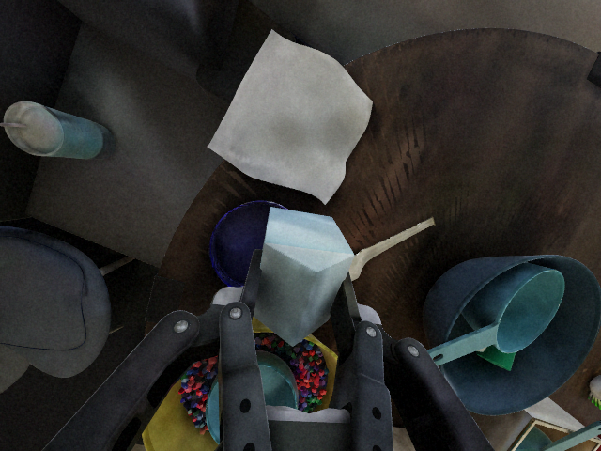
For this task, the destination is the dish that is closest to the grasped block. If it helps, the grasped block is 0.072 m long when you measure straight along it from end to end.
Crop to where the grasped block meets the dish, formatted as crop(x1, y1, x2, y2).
crop(140, 60, 440, 360)
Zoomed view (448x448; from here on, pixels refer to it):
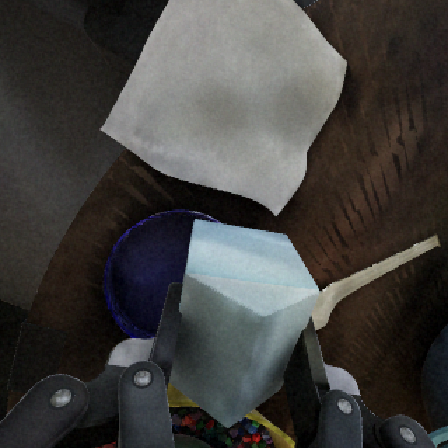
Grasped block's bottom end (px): [231, 269]
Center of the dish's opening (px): [179, 284]
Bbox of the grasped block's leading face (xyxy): [179, 217, 286, 313]
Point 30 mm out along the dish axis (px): [176, 303]
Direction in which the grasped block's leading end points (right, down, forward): [-0.10, -0.43, 0.90]

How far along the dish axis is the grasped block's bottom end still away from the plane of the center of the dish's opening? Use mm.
Hard to tell from this far: probably 15 to 36 mm. A closer look would settle it.
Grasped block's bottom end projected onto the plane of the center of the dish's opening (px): [225, 256]

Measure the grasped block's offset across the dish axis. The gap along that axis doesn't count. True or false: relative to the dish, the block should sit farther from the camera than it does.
True

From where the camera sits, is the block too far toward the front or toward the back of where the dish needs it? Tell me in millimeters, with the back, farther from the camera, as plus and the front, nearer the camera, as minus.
-16 mm

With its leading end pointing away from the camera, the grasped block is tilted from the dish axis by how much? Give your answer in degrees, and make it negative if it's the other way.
-13.2

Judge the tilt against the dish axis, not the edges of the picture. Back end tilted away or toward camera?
away
